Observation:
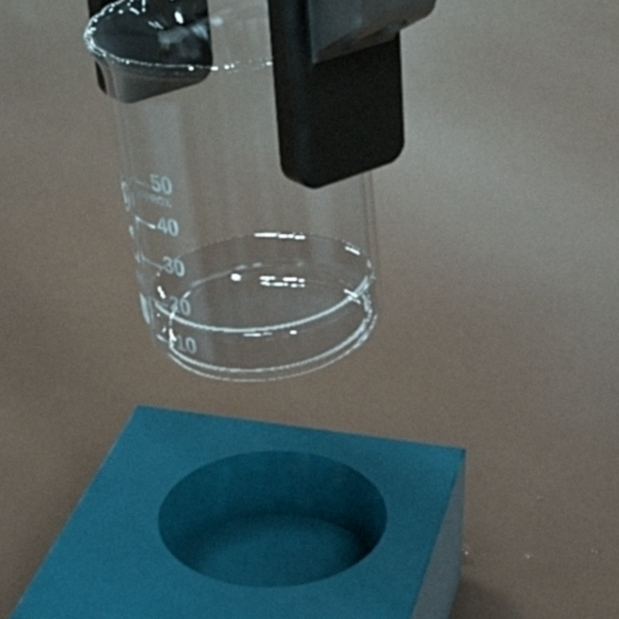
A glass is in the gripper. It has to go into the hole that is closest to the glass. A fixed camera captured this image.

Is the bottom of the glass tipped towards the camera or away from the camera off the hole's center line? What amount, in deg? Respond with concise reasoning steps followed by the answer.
If it were straight, the glass would be seen about 59° from end-on
It's seen about 62° from end-on
Its top leans 62 - 59 = 3° away from the camera, so its bottom points towards the camera
=> 3° towards
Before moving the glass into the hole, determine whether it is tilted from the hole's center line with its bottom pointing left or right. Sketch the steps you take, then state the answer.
Bottom at (268, 334)
50 mm back along its center line: (234, 76)
If it were straight, that would be at (261, 81)
The difference has a component of 26.7 px left
At about 5.92 px/mm, that's 26.7 / 5.92 = 4.5 mm
Its top leans asin(4.5 / 50) = 5° that way, so its bottom points right
=> right
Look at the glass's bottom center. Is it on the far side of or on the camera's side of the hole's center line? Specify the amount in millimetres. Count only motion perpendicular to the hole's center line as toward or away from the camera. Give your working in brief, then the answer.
Bottom at (268, 334), hole at (272, 515)
Gap along the axis ≈ 41.3 mm
Pushed straight in, it lands at (272, 515)
Its miss has a component of 0.1 px towards the camera
Scale that way ≈ 3.06 px/mm
Offset = 0.1 / 3.06 = 0.0 mm
=> 0.0 mm
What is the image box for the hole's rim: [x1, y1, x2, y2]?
[157, 450, 387, 587]
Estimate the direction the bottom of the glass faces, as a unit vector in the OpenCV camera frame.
[0.07, 0.86, 0.50]
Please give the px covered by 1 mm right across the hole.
5.1
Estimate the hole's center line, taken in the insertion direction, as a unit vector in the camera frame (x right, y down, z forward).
[-0.02, 0.83, 0.55]
